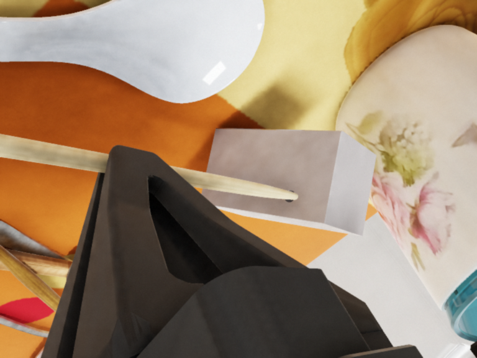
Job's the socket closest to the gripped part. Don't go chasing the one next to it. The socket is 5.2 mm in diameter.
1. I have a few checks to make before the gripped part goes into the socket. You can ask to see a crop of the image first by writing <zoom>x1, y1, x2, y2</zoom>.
<zoom>270, 150, 370, 250</zoom>
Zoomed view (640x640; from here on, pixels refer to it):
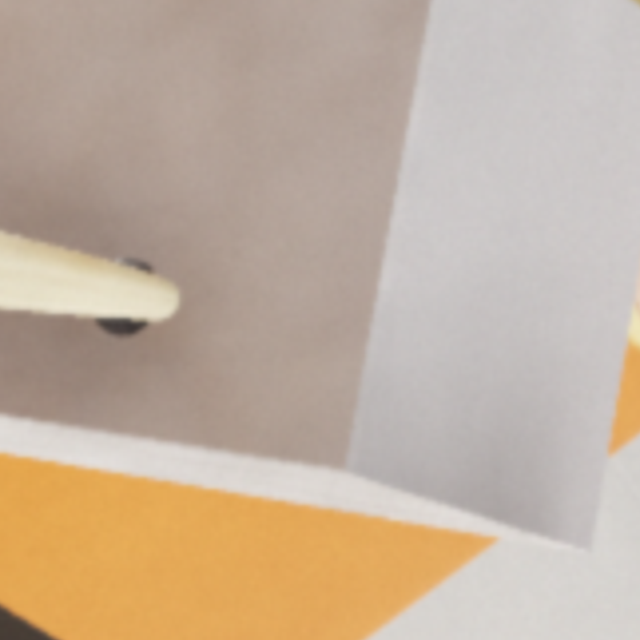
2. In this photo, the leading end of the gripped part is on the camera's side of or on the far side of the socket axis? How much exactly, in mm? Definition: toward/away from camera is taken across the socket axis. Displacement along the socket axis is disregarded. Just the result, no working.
4.9 mm to the camera's side
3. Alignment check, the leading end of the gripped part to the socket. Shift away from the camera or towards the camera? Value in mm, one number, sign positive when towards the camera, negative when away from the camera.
-4.9
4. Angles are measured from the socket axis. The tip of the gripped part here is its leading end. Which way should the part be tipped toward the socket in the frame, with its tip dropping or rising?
dropping
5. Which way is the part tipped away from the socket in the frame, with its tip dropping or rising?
rising
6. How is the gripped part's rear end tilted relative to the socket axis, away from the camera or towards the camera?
Away
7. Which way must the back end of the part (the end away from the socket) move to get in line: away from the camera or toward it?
Toward it
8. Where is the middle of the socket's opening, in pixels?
(125, 296)
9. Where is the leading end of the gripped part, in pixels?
(167, 299)
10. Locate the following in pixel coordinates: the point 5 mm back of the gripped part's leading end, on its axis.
(117, 291)
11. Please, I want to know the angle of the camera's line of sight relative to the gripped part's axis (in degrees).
39
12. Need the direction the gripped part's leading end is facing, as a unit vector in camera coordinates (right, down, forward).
[0.71, 0.13, 0.69]
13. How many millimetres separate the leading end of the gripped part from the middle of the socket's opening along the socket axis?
2.9 mm
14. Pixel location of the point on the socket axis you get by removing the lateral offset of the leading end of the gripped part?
(102, 288)
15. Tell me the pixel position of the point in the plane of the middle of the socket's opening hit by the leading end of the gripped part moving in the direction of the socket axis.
(190, 308)
